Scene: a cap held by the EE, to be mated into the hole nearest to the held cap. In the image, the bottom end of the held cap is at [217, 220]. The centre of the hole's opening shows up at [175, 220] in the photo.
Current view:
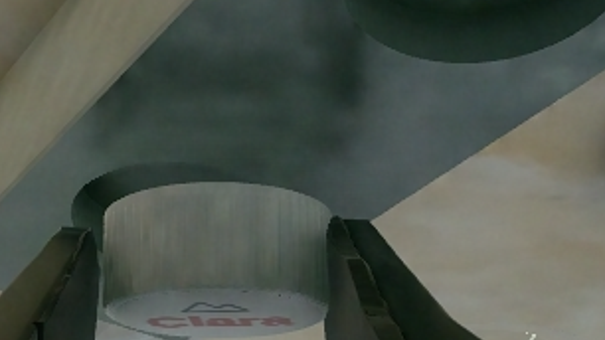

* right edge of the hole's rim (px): [280, 225]
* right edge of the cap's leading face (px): [331, 221]
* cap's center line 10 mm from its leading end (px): [217, 293]
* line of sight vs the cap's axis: 72 deg
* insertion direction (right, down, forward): [0.04, -0.79, 0.61]
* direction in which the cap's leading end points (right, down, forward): [0.01, -0.91, 0.41]
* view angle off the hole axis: 59 deg
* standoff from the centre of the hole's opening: 0.75 cm
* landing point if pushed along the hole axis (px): [219, 173]

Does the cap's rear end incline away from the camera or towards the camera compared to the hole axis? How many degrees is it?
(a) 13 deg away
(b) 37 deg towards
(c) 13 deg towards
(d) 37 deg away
a

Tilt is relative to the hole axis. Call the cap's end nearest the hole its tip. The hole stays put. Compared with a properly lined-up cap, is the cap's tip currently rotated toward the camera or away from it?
The tip is rotated 13° toward the camera.

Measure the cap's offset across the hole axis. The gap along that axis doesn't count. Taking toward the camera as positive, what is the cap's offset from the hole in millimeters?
13.2 mm

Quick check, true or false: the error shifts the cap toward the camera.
True
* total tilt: 13 deg
